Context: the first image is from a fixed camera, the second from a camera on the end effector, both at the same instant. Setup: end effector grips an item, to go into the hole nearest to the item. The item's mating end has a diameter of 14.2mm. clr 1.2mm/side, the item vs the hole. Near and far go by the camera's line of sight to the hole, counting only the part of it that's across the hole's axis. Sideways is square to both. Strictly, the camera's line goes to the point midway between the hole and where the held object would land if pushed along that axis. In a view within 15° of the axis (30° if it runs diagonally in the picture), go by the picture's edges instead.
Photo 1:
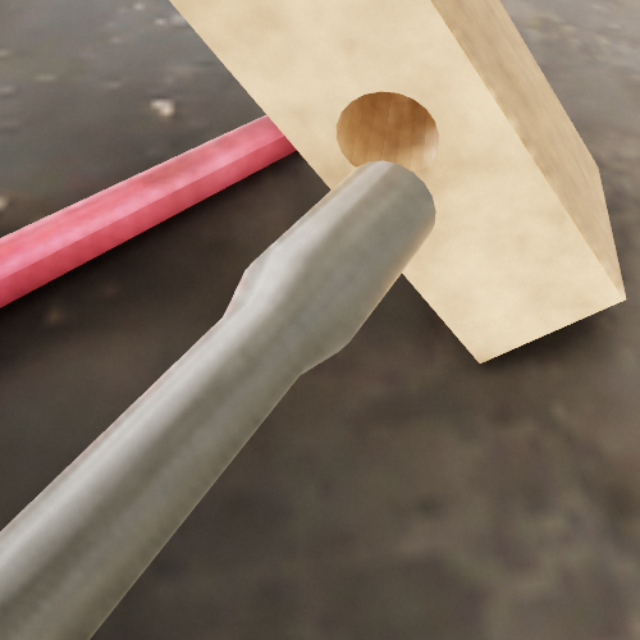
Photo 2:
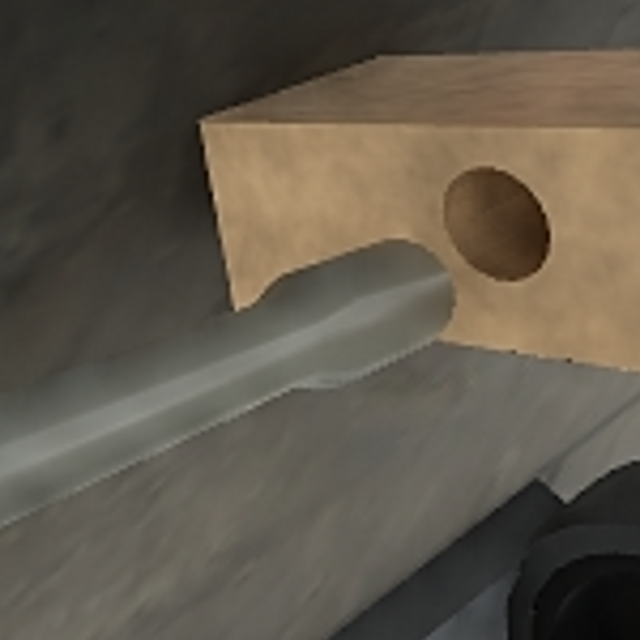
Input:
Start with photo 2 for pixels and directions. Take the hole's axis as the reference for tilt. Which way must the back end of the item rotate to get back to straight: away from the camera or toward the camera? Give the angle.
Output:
Away from the camera, 19°

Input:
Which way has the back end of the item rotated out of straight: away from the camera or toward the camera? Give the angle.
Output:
Toward the camera, 19°
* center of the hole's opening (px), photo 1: (388, 136)
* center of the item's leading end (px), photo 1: (388, 206)
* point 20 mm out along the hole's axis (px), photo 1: (377, 205)
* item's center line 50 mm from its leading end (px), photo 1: (188, 427)
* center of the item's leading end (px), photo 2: (401, 292)
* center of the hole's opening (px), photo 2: (495, 224)
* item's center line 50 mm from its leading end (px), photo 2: (225, 365)
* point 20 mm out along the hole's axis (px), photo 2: (408, 265)
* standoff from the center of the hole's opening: 23.2 mm
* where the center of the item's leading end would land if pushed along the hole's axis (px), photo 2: (502, 242)
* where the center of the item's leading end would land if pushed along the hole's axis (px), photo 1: (399, 127)

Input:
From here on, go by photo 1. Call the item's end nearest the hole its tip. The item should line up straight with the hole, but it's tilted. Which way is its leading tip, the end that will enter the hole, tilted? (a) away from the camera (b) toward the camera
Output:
a

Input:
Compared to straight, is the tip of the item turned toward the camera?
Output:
No
